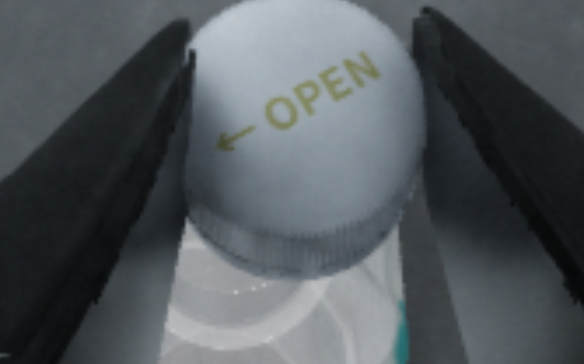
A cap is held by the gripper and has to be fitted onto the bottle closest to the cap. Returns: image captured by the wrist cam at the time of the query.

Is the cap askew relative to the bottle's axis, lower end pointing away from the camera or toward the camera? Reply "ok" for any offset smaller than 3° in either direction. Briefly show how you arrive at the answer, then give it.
If it were straight, the cap would be seen about 23° from end-on
It's seen about 22° from end-on
Its tail end leans 23 - 22 = 1° toward the camera, so its lower end points away from the camera
=> ok

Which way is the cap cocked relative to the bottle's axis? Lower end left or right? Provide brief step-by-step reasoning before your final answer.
Lower end at (294, 155)
10 mm back along its center line: (295, 121)
If it were straight, that would be at (299, 120)
The difference has a component of 4.5 px left
At about 8.63 px/mm, that's 4.5 / 8.63 = 0.5 mm
Its tail end leans asin(0.5 / 10) = 3° that way, so its lower end points right
=> right

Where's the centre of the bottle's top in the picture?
(235, 196)

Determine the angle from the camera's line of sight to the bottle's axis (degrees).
21°

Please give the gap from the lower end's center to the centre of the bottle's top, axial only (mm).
14.9 mm

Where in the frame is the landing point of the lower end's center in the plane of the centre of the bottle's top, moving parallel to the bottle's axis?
(287, 200)
